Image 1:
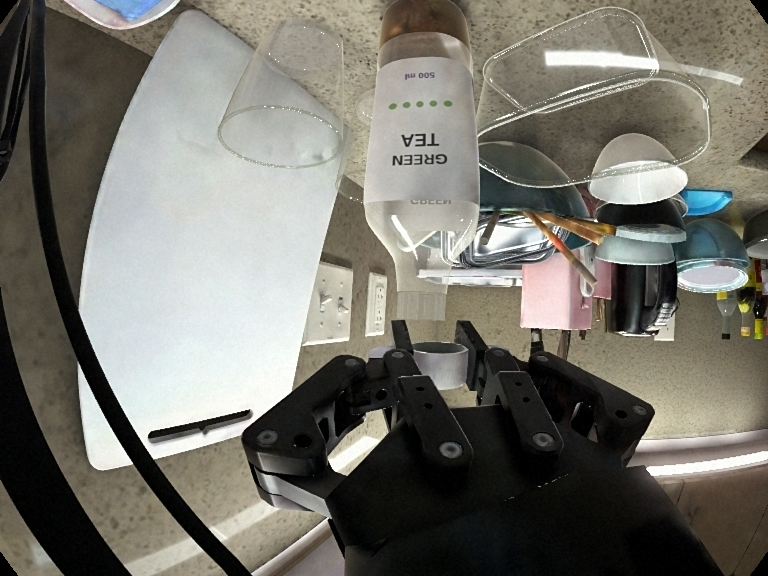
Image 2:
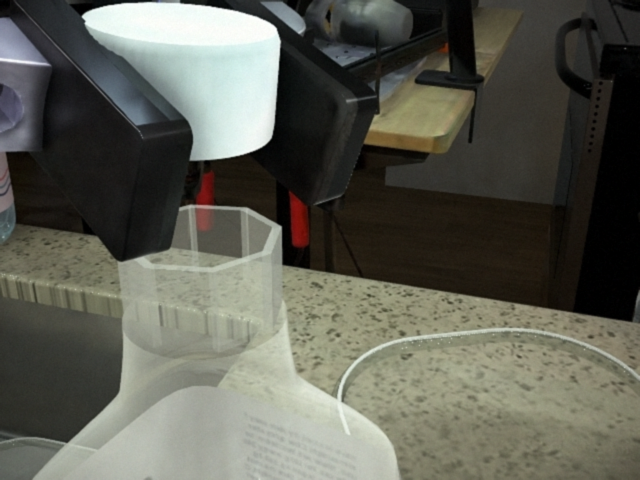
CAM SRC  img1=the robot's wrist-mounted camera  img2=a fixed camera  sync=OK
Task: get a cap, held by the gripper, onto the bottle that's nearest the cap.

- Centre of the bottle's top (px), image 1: [420, 319]
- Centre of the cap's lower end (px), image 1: [437, 347]
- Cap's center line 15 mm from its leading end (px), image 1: [435, 377]
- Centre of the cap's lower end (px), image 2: [180, 126]
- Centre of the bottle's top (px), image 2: [200, 235]
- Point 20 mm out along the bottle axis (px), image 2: [192, 105]
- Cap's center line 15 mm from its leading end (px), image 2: [181, 32]
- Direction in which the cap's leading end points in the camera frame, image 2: [-0.10, 0.88, 0.46]
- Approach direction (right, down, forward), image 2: [-0.01, 0.90, 0.43]
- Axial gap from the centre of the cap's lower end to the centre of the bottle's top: 0.0127 m
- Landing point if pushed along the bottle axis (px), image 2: [185, 198]
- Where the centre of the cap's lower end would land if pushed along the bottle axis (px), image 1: [438, 321]
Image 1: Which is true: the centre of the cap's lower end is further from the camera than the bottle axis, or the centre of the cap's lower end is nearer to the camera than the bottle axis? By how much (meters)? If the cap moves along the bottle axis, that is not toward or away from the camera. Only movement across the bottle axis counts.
Nearer, 0.0124 m
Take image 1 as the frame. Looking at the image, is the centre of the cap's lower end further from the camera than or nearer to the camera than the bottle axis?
Nearer
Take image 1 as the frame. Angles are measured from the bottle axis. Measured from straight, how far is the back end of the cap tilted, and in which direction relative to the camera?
5°, away from the camera
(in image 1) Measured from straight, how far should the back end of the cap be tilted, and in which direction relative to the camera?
5°, toward the camera
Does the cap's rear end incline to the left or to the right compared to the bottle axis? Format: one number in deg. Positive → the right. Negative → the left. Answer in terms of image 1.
+1
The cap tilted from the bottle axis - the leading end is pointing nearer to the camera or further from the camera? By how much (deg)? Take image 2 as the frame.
Further, 3°
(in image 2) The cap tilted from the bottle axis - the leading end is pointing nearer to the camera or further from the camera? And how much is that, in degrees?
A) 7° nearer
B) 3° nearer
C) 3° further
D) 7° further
C
